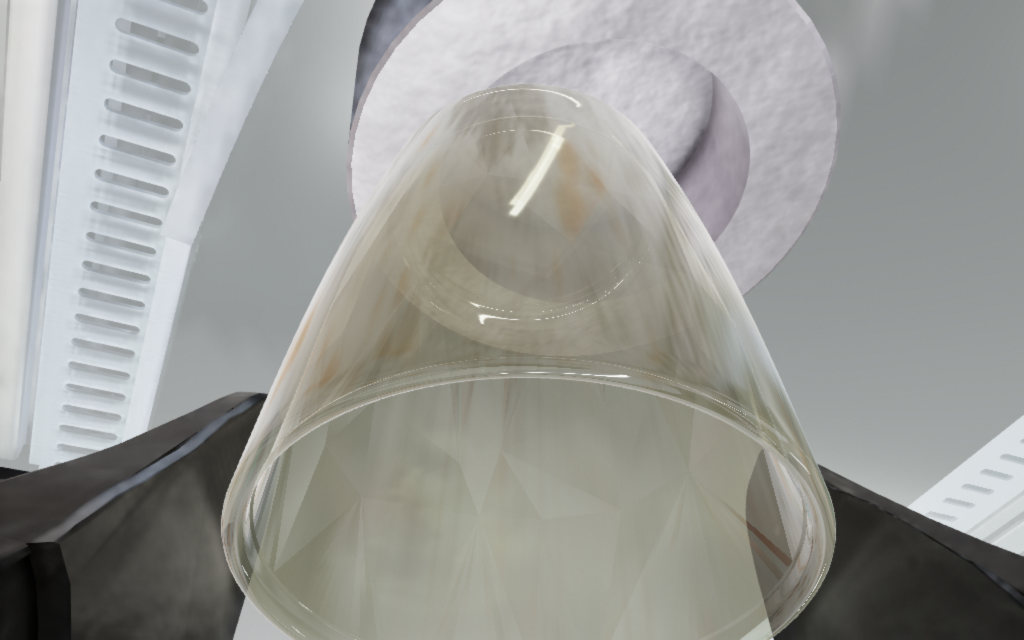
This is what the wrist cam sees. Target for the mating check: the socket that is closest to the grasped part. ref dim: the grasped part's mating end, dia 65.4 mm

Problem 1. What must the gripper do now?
Tilt the grasped part's back end 5 degrees to the right and 2 degrees further from the camera, pivoting on its leading end. Move the grasped part 14.8 mm to the right and 15.4 mm further from the camera. Then push it straight in.
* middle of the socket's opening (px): (595,188)
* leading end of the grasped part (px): (527,211)
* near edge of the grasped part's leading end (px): (494,84)
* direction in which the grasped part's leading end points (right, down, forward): [0.01, -0.67, 0.74]
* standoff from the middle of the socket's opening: 23.6 mm
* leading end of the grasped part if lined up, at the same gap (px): (613,253)
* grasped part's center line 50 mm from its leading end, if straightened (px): (559,406)
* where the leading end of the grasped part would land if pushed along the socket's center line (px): (516,146)
